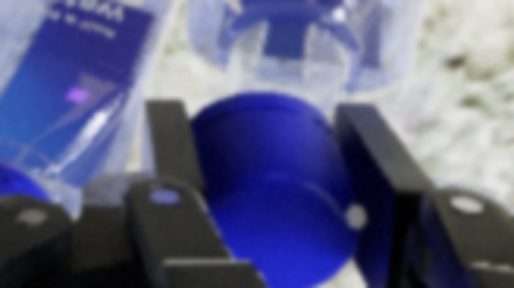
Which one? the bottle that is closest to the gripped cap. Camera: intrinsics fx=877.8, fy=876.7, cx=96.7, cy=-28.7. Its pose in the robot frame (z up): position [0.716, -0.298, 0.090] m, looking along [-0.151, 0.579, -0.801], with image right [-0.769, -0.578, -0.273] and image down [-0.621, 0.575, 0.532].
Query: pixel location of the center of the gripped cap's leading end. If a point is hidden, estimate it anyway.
(254, 155)
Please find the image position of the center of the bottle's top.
(279, 123)
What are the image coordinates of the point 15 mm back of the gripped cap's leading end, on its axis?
(266, 214)
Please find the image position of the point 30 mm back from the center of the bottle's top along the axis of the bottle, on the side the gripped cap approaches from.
(261, 237)
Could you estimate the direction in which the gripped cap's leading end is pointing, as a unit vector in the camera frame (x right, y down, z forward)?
[0.02, -0.52, 0.86]
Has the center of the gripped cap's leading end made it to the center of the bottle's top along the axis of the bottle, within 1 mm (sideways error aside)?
no
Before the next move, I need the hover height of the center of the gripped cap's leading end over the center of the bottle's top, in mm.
12.9
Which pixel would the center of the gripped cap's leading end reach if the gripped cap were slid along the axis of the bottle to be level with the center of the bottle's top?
(262, 111)
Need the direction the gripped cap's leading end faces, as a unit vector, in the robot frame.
[0.18, 0.19, -0.97]
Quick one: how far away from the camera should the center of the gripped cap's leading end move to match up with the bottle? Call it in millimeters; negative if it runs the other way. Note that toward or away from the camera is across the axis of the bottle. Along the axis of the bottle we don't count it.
+2.4
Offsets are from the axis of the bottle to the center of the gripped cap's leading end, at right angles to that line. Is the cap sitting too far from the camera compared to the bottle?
No
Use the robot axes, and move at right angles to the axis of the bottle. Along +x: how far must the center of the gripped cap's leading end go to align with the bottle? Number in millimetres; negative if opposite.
-4.4
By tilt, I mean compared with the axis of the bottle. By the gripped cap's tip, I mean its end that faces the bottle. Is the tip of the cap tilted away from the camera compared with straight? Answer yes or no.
yes
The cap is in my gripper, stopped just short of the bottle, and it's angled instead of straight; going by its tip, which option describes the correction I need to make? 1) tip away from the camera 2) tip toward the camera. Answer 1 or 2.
2
